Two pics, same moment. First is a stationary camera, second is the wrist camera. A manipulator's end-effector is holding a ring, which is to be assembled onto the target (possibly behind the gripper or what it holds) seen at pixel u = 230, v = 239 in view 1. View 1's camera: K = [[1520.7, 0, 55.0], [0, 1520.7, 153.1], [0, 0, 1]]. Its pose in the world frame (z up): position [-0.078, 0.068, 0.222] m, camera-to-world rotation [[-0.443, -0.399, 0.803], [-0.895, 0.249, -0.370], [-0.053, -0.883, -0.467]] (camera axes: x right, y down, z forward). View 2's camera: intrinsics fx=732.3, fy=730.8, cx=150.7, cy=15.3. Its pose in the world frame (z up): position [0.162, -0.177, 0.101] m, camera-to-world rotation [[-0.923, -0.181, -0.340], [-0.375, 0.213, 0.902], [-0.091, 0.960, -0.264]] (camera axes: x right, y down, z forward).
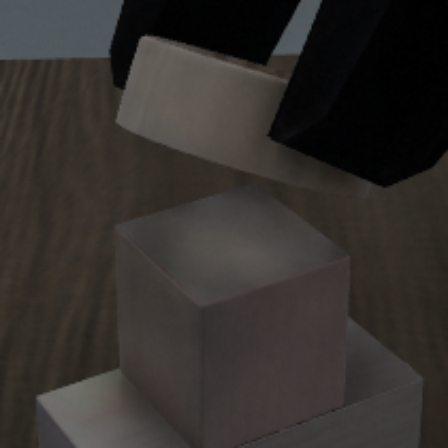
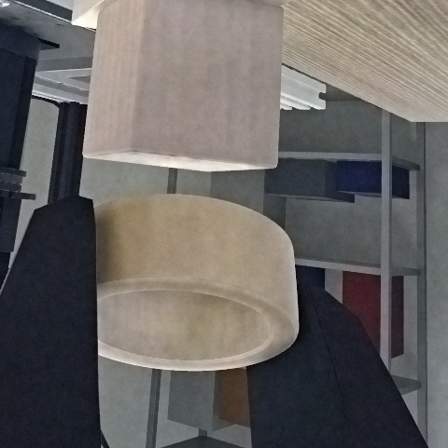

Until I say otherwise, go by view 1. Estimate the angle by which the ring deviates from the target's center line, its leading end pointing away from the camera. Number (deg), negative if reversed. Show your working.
If it were straight, the ring would be seen about 62° from end-on
It's seen about 85° from end-on
Its back end leans 85 - 62 = 23° away from the camera, so its leading end points towards the camera
Answer: -23
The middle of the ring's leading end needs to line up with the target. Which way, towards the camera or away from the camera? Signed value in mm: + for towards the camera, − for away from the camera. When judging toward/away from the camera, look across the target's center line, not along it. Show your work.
View 1: leading end at (240, 158), target at (230, 239)
View 2: leading end at (178, 250), target at (174, 163)
Let g be the gap along the axis, d the offset away from view 1's camera, and s the offset to the right in view 1
s ≈ 1.7 mm
In view 1 it looks 12.8 mm out along the axis: 0.86 g + 0.52 d = 12.8
In view 2 it looks 15.7 mm out along the axis: 1.0 g - 0.06 d - 0.04 s = 15.7
Solving: g = 15.7 mm, d = -1.3 mm
Answer: -1.3
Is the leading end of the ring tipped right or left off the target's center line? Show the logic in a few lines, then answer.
Leading end at (240, 158)
10 mm back along its center line: (258, 98)
If it were straight, that would be at (240, 102)
The difference has a component of 18.2 px right
At about 6.4 px/mm, that's 18.2 / 6.4 = 2.8 mm
Its back end leans asin(2.8 / 10) = 16° that way, so its leading end points left
Answer: left
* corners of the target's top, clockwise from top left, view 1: (110, 224), (256, 180), (355, 254), (199, 306)
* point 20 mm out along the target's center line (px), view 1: (230, 131)
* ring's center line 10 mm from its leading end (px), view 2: (176, 304)
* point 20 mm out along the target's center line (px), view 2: (165, 273)
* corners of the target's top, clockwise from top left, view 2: (79, 157), (129, 150), (281, 169), (209, 172)
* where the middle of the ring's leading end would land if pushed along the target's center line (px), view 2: (185, 164)
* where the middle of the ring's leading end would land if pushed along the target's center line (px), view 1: (240, 243)
